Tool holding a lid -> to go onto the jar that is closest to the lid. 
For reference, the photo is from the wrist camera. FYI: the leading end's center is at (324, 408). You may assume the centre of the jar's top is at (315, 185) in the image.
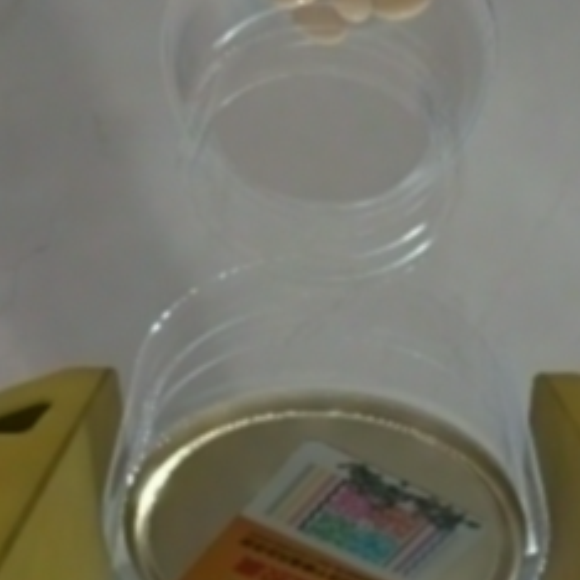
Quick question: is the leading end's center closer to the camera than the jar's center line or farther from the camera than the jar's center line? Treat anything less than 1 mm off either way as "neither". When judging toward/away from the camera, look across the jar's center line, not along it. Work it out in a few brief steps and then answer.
Leading end at (324, 408), jar at (315, 185)
Gap along the axis ≈ 22.7 mm
Pushed straight on, it lands at (332, 261)
Its miss has a component of 73.6 px farther from the camera
Scale that way ≈ 6.8 px/mm
Offset = 73.6 / 6.8 = 10.8 mm
Final answer: farther
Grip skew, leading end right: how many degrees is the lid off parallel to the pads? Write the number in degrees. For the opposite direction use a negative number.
1
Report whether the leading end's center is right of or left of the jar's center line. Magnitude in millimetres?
right, 2.7 mm
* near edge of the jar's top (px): (323, 59)
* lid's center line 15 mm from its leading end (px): (322, 546)
